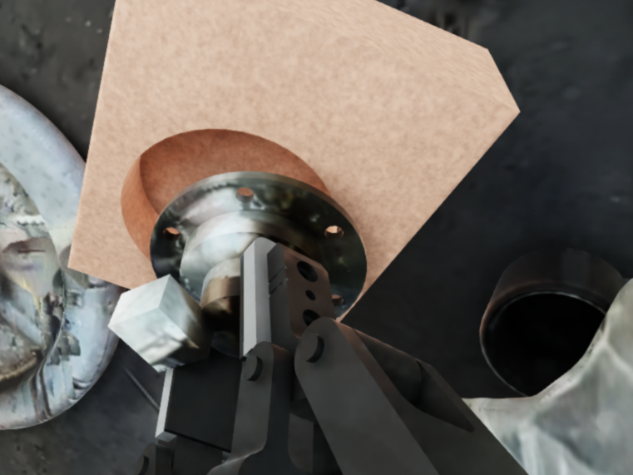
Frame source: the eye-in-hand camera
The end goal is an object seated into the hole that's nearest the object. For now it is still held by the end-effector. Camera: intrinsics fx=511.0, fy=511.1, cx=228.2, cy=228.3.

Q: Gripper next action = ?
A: Tilt the object's back end 2° away from the camera, pivoting on its leading end. Move the object 12.5 mm left and 3.1 mm towards the camera. Then guide it straight in.

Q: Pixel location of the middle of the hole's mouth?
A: [226, 224]

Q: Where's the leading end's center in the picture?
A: [256, 259]

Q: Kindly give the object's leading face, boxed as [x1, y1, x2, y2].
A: [153, 169, 366, 328]

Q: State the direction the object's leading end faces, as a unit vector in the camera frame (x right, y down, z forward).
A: [0.15, -0.63, 0.76]

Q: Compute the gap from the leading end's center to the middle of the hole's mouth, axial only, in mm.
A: 10.3

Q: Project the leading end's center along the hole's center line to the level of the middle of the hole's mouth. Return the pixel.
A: [260, 238]

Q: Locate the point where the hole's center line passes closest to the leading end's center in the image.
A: [220, 244]
